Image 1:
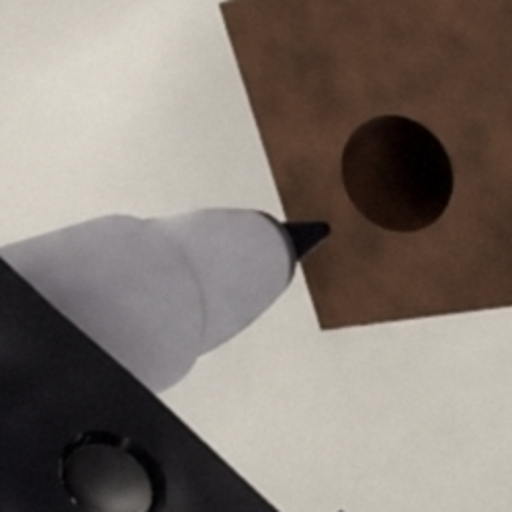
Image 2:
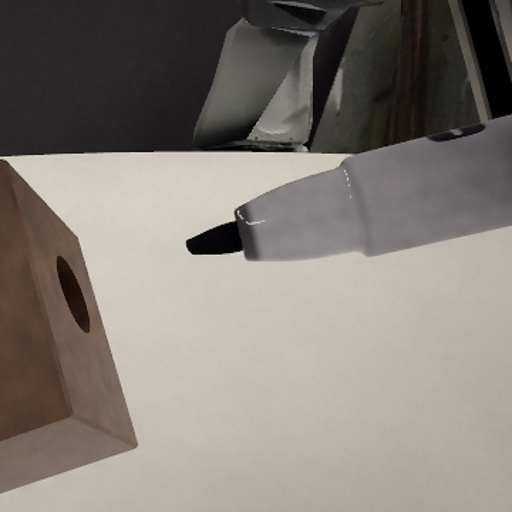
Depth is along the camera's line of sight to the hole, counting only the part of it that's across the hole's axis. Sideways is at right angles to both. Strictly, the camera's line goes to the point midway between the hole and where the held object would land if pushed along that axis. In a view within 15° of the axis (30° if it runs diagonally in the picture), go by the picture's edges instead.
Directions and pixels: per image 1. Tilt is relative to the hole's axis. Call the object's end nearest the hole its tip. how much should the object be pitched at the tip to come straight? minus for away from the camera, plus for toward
-3°
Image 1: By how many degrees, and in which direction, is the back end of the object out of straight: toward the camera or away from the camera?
3°, away from the camera
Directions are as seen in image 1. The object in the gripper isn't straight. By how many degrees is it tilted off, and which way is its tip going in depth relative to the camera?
3°, tip toward the camera
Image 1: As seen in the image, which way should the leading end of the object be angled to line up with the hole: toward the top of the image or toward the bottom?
top
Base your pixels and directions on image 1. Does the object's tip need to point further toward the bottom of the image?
No
